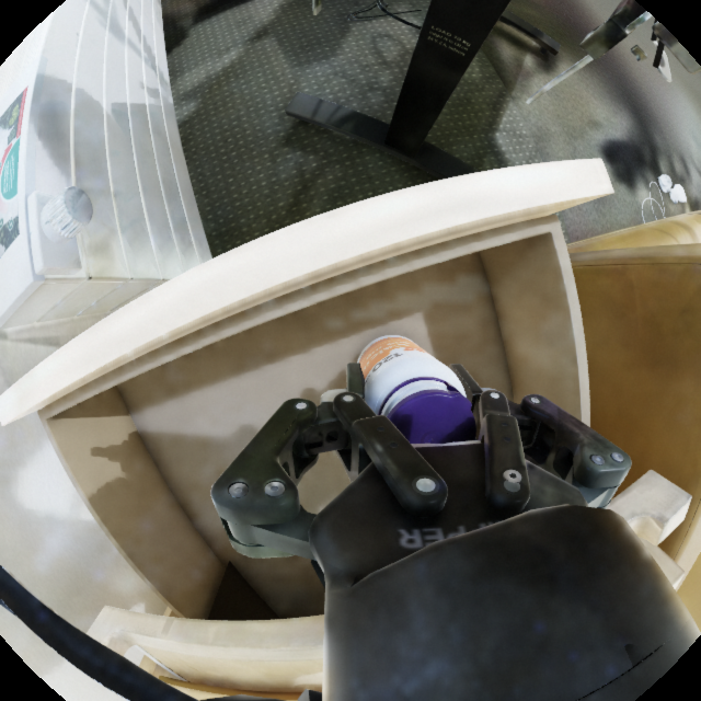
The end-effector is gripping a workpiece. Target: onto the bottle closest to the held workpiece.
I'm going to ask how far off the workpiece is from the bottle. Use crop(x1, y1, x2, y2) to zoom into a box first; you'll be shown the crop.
crop(340, 360, 510, 530)
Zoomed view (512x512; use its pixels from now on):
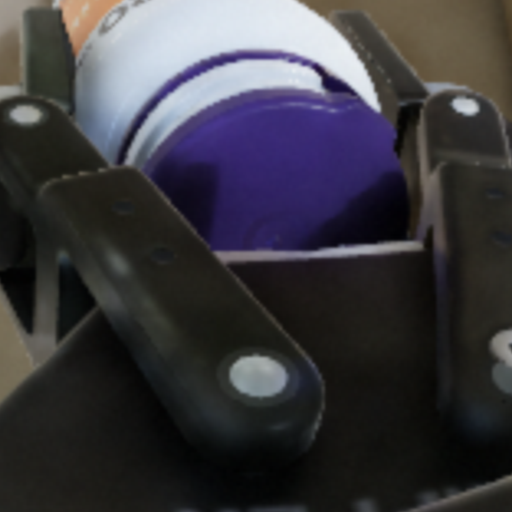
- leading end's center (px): (268, 223)
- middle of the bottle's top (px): (264, 211)
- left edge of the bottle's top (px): (134, 216)
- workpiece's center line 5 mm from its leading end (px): (278, 239)
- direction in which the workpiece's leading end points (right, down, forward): [-0.04, -0.17, 0.98]
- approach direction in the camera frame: [-0.03, -0.18, 0.98]
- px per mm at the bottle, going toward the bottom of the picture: 6.7
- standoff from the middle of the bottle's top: 0.3 cm
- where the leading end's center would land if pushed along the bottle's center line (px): (263, 214)
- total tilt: 0.7°
